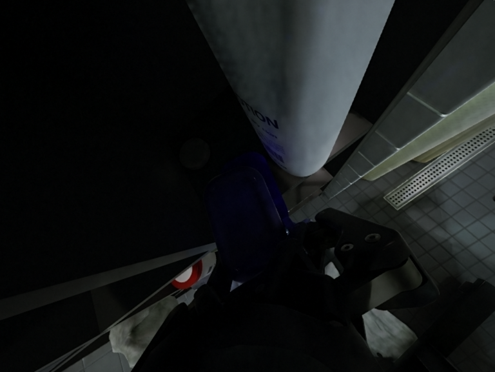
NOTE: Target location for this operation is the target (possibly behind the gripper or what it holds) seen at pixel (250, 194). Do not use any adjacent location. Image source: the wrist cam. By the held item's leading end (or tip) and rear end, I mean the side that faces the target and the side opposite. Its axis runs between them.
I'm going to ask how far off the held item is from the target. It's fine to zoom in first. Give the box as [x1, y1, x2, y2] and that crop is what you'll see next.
[170, 92, 450, 372]
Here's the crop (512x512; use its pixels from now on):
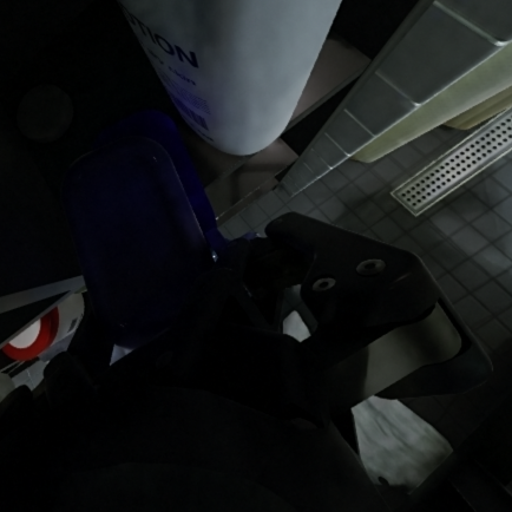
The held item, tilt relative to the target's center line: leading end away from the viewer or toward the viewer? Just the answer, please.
away
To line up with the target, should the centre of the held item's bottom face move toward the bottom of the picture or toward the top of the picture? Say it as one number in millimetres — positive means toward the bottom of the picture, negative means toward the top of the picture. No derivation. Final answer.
-30
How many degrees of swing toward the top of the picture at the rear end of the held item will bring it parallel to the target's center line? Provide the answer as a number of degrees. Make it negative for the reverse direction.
-2
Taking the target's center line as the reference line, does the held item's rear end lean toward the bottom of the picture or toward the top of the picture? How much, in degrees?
up, 2 degrees
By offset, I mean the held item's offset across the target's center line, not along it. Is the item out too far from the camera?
No
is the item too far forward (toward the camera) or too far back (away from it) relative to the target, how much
too far forward, 11 mm
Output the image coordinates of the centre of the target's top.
(147, 187)
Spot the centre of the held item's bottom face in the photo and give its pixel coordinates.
(134, 235)
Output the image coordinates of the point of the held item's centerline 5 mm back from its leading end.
(132, 235)
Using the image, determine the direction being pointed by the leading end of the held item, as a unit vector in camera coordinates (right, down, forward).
[0.22, 0.21, 0.95]
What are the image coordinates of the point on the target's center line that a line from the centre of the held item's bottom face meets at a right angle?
(128, 178)
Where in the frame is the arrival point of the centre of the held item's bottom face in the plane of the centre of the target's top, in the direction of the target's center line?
(153, 235)
